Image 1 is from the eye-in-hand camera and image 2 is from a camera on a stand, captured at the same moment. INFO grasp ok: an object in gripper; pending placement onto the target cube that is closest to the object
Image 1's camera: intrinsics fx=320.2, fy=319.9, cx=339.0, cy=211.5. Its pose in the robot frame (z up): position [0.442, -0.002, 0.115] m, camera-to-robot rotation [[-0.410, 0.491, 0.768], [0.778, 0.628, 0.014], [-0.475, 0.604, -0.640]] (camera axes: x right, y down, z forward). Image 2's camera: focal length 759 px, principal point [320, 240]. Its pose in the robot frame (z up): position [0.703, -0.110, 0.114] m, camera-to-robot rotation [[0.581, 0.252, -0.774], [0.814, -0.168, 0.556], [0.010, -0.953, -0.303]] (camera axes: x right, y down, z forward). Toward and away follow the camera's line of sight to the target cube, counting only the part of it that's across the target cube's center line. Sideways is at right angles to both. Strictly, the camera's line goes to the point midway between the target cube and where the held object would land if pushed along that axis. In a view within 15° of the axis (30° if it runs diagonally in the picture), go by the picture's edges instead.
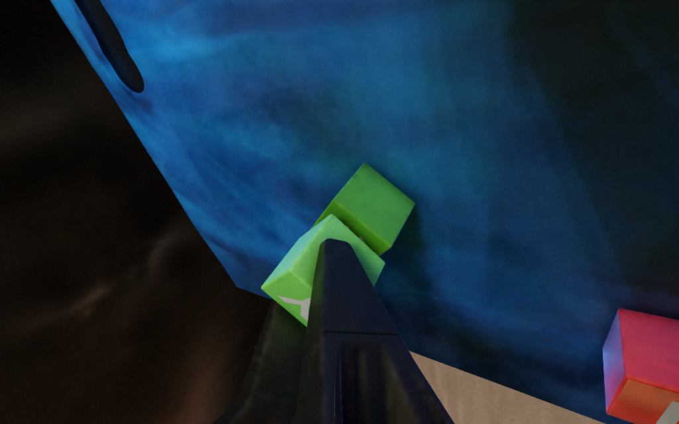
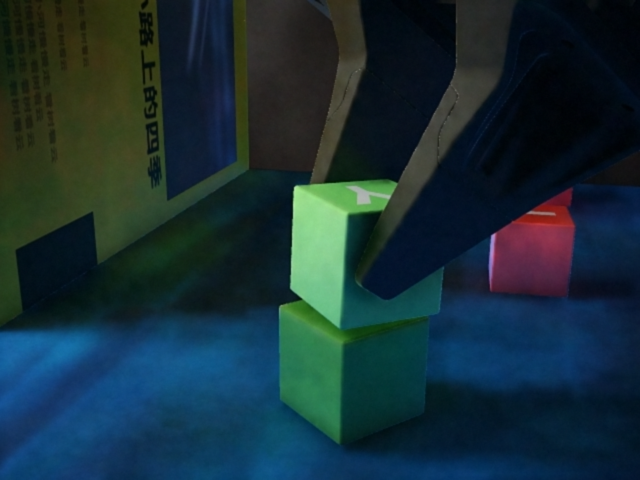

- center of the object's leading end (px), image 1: [340, 249]
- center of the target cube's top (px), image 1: [346, 239]
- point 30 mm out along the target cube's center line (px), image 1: [308, 293]
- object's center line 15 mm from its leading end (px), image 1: [323, 275]
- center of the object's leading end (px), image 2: [362, 301]
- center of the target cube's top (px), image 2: [353, 310]
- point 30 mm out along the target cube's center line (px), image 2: [356, 204]
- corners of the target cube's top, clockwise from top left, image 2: [277, 304], [362, 282], [431, 315], [342, 343]
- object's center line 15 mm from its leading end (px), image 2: [366, 248]
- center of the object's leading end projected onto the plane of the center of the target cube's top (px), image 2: [362, 313]
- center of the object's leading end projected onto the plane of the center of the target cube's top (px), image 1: [343, 243]
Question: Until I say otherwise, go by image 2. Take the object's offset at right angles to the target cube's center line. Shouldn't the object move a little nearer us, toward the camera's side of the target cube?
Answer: No
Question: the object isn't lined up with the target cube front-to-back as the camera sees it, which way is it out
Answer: forward, toward the camera
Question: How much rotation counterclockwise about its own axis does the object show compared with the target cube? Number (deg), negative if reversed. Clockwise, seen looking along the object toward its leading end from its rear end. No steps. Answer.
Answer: -9
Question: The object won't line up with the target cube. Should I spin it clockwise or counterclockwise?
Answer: Spin it 9° counterclockwise.
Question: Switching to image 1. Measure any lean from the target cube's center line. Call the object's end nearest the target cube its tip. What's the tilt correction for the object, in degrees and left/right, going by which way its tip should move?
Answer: 2° right
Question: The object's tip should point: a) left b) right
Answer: b
